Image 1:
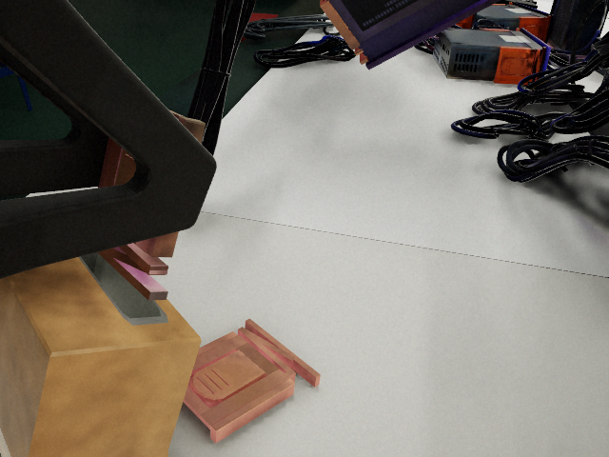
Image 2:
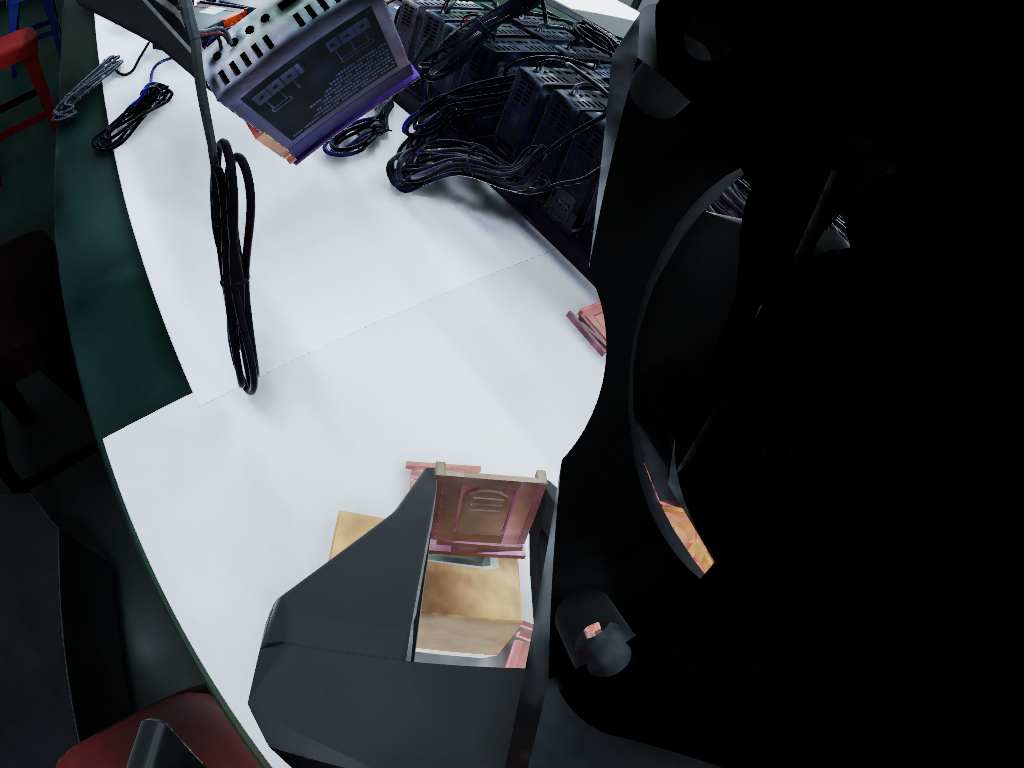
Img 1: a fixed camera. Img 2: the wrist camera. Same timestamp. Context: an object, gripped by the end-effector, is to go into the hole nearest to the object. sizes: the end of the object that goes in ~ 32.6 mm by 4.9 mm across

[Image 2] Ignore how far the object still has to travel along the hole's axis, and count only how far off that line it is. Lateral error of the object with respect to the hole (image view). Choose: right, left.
Right

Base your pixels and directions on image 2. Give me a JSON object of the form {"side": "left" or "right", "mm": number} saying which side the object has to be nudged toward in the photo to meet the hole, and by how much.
{"side": "left", "mm": 11.1}

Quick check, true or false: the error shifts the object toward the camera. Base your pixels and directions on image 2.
True
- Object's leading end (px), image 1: (121, 267)
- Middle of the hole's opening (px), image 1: (114, 276)
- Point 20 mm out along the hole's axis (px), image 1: (132, 199)
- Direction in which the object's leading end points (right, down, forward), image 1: [-0.28, 0.93, 0.22]
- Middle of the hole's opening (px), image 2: (434, 548)
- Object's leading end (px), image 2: (471, 551)
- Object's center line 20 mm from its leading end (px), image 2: (482, 511)
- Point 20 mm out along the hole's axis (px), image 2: (446, 512)
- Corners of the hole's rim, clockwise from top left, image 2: (379, 527), (490, 544), (490, 567), (375, 551)
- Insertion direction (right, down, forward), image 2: [-0.28, 0.76, 0.59]
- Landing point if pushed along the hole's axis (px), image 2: (466, 564)
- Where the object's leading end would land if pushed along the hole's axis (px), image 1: (113, 299)
